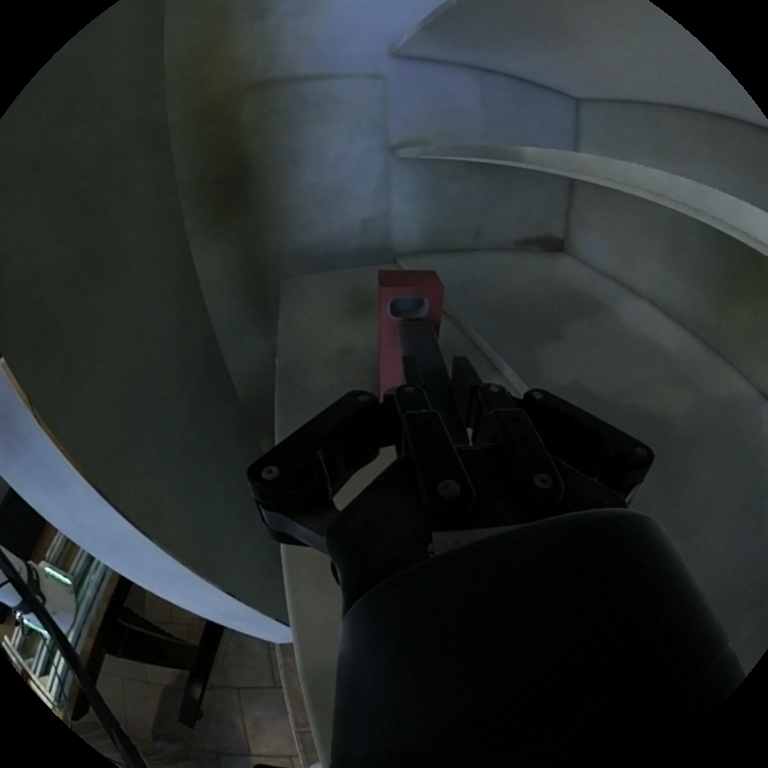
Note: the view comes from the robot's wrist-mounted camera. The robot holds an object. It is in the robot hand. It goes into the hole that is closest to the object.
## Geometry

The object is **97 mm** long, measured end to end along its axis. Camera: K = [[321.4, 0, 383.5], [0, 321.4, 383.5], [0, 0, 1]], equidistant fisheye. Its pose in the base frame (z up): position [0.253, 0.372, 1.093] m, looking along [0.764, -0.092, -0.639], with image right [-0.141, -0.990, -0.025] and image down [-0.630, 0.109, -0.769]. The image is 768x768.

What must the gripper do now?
Swing the object's rear end 10° towards the camera, pivoting on its leading end. Move the object 14 mm towards the camera. Then guide it straight in.
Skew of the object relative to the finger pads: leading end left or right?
Left
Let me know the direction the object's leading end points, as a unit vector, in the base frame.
[0.98, -0.03, 0.17]
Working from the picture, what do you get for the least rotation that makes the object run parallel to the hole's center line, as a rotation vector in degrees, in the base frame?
[1, 10, -3]
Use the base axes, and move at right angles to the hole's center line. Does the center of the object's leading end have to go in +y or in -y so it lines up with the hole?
+y
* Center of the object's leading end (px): (414, 327)
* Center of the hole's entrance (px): (408, 307)
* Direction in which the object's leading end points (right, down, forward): [-0.11, -0.75, 0.65]
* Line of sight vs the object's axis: 41°
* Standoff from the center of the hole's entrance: 3 mm
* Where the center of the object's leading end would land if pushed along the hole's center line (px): (413, 325)
